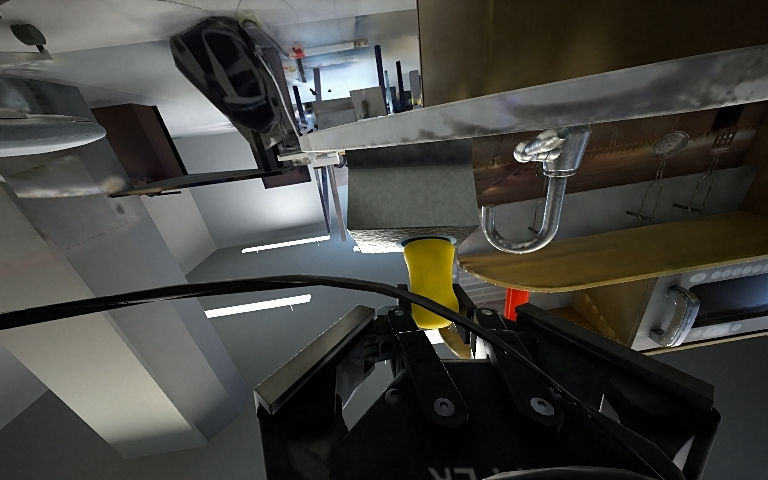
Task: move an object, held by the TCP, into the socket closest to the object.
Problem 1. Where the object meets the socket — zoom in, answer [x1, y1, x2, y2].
[350, 210, 510, 370]
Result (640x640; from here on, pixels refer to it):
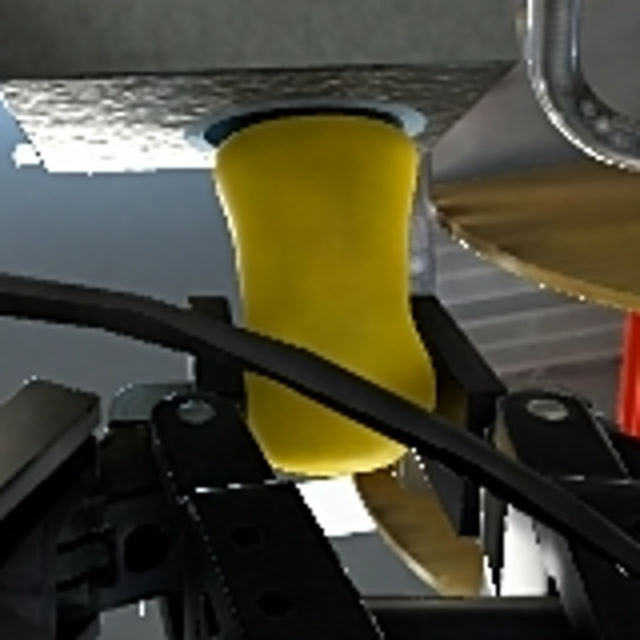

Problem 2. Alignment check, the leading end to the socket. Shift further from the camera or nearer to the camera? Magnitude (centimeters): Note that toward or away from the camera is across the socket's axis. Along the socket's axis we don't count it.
Unclear from this view: probably between 0.30 cm nearer and 0.90 cm further. I'd look again from closer, or from another side.

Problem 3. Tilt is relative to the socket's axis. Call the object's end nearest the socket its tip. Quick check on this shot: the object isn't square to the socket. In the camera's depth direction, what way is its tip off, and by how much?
Away from the camera, 5°

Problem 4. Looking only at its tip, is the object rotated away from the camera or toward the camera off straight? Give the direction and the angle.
Away from the camera, 5°

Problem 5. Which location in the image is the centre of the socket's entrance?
x=301, y=133

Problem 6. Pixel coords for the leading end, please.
x=311, y=145

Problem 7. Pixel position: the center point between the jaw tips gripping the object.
x=308, y=338

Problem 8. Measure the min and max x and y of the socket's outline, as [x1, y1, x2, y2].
[203, 105, 403, 156]

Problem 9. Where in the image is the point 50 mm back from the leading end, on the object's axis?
x=333, y=461

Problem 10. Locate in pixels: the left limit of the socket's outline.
x=202, y=139

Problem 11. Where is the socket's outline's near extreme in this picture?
x=299, y=106

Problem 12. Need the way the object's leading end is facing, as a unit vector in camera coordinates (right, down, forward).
[0.00, -0.94, 0.35]

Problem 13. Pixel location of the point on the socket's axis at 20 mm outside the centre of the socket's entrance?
x=309, y=248

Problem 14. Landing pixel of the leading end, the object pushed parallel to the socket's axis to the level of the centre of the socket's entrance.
x=310, y=127
